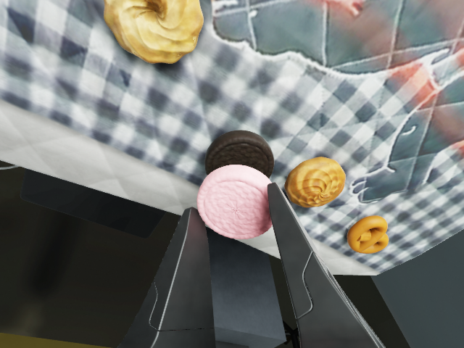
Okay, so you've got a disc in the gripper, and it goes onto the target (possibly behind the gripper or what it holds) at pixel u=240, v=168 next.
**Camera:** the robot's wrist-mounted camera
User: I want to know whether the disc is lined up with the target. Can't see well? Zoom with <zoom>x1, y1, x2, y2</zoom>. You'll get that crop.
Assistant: <zoom>170, 110, 310, 250</zoom>
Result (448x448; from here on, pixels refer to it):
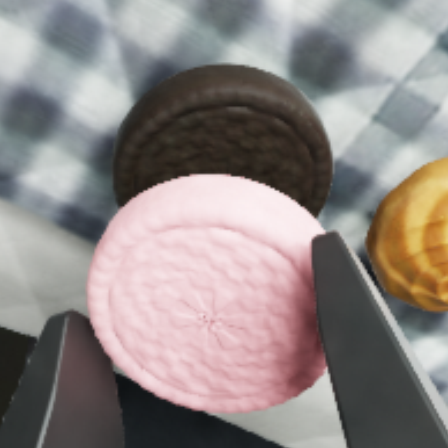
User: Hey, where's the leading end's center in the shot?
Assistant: (220, 281)
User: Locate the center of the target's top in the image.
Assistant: (224, 188)
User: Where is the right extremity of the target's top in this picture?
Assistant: (334, 172)
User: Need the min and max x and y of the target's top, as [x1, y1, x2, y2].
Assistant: [114, 90, 331, 269]
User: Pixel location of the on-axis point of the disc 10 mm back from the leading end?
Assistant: (209, 320)
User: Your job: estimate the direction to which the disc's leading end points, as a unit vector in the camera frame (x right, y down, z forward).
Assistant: [0.18, -0.49, 0.85]
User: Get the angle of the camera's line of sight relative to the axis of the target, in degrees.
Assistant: 36.1
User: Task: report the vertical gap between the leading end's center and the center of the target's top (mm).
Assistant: 25.3
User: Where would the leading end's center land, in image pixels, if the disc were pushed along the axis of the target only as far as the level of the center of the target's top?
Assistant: (208, 188)
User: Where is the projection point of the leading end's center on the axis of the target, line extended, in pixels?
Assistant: (239, 280)
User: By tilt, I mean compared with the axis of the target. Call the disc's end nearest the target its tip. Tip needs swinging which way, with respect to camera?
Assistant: Toward the camera.
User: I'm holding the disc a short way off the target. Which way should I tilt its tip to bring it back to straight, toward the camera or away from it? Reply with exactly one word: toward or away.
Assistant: toward
